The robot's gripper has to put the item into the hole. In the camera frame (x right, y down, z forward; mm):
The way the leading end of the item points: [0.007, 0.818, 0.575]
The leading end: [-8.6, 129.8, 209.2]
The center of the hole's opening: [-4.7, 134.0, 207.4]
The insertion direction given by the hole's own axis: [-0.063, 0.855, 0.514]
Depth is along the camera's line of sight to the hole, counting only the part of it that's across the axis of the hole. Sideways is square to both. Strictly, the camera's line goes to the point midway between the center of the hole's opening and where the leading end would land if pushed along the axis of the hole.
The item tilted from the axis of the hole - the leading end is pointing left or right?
Right

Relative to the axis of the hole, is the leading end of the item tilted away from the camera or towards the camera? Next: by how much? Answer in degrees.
4 degrees away

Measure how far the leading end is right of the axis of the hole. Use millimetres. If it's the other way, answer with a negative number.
-4.4

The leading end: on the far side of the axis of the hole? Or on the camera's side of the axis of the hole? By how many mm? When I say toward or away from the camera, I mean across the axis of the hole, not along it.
3.4 mm to the far side
